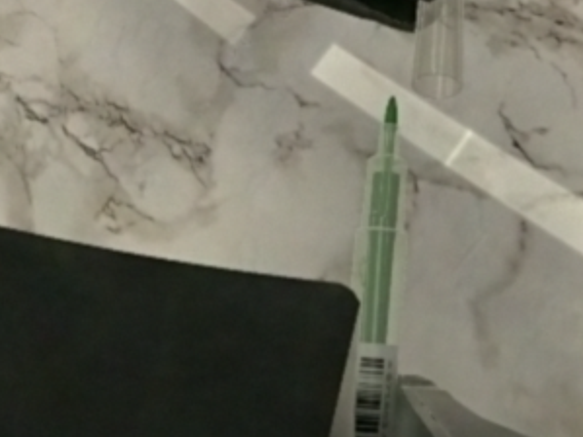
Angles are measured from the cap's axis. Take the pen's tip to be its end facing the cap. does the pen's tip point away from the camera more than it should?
no
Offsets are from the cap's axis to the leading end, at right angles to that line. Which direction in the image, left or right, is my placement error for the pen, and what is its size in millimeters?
Left, 9 mm
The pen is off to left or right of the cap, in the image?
Left
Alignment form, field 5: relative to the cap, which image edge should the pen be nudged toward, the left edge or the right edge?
Right edge
